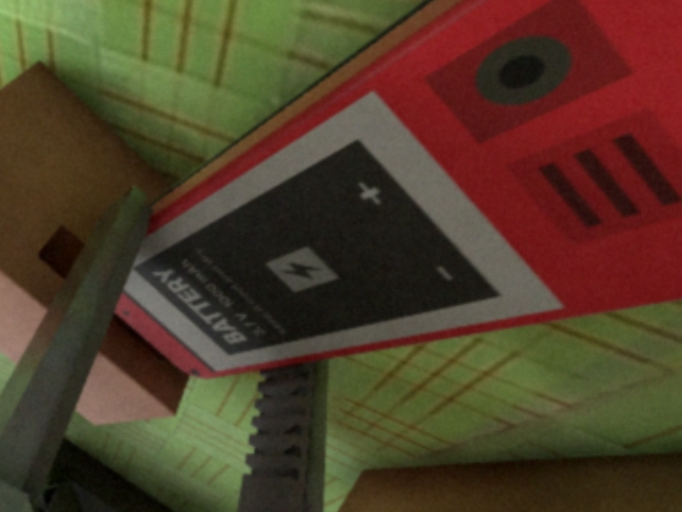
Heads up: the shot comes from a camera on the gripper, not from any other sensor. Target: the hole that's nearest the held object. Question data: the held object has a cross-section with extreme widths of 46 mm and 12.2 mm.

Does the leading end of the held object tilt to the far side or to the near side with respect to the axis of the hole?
Far side
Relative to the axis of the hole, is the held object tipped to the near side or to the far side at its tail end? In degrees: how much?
Near side, 2°
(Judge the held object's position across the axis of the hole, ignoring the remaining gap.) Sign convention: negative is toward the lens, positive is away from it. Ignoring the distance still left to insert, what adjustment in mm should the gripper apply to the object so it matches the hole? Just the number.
-4.8
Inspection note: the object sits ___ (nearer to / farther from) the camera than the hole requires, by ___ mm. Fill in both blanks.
Farther from, 4.8 mm
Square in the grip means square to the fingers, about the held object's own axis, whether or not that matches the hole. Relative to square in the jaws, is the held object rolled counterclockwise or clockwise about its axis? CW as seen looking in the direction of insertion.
Clockwise
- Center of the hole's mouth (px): (113, 294)
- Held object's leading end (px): (143, 314)
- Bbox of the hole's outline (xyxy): [36, 223, 180, 365]
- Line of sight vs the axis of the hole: 37°
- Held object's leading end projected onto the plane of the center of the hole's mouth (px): (138, 315)
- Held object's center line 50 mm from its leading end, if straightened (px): (295, 249)
